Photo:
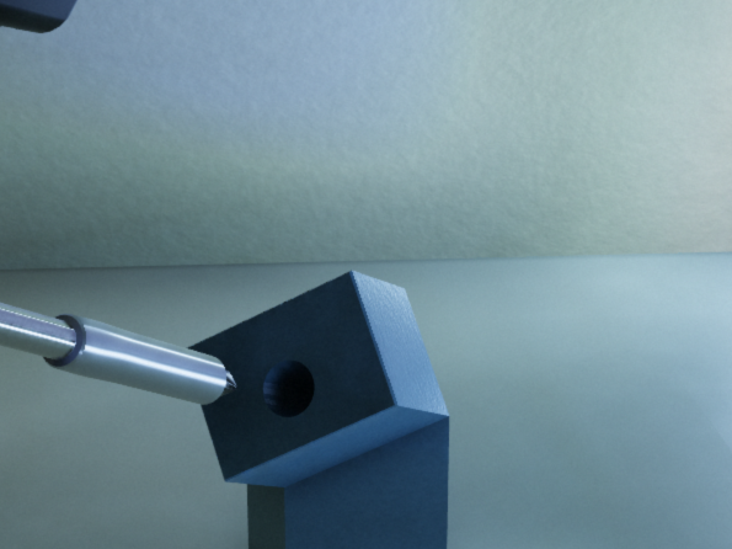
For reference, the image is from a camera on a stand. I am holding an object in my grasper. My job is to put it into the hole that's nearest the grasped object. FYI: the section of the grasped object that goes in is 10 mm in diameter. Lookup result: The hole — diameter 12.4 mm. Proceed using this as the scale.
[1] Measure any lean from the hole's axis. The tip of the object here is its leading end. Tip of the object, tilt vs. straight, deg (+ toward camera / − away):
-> 4°

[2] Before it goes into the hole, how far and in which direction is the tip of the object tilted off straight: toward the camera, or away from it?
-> 4° toward the camera

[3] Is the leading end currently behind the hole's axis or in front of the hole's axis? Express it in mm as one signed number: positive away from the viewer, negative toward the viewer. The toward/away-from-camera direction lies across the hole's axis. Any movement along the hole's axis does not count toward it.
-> 0.6

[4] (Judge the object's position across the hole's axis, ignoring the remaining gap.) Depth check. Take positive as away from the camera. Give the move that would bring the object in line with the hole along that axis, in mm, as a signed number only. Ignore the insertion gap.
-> -0.6

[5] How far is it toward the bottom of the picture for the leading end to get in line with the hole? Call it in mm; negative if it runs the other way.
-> -2.0

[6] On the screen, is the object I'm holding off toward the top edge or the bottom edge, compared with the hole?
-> bottom

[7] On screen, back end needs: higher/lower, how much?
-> Lower, 2°

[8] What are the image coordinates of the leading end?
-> (235, 388)

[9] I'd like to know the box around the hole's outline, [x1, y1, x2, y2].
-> [263, 360, 314, 417]

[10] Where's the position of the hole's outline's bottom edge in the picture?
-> (283, 416)

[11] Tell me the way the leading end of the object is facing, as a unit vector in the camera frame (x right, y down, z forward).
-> [0.46, 0.18, 0.87]

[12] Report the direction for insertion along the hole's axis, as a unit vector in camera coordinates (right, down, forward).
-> [0.40, 0.13, 0.91]

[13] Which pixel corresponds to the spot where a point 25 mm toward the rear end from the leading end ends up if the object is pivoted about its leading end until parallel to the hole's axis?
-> (174, 376)

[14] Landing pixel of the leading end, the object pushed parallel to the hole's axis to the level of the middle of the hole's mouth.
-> (284, 397)

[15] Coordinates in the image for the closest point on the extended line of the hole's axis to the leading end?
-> (239, 379)
